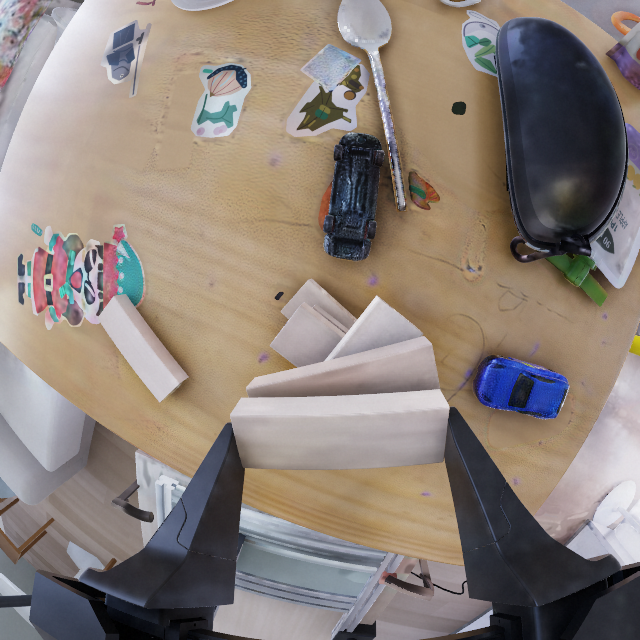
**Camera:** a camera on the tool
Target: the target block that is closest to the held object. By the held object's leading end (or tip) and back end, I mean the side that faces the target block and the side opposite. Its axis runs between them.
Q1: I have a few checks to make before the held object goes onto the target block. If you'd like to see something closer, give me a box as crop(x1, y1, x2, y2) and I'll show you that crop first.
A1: crop(140, 270, 460, 590)
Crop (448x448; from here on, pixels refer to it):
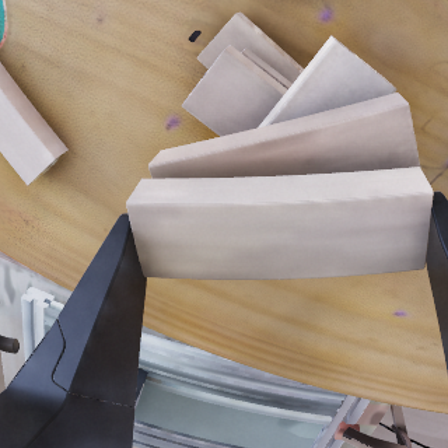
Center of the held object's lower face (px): [281, 214]
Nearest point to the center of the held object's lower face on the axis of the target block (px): [284, 184]
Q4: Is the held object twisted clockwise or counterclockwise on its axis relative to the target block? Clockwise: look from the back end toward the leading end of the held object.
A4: Clockwise
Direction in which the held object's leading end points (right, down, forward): [0.08, -0.24, 0.97]
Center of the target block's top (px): [284, 177]
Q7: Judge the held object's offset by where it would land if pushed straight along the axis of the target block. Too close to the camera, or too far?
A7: Too far.
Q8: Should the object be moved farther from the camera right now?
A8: No
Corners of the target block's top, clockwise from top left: [145, 164], [409, 101], [424, 184], [173, 239]
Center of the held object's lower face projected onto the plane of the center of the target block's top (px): [281, 205]
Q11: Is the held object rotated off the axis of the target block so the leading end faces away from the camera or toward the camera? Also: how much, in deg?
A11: Toward, 5°
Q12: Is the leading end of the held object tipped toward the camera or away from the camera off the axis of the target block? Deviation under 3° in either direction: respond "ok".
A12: Toward
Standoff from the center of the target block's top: 5 mm
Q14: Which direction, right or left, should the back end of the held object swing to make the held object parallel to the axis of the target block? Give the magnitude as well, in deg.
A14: Left, 1°
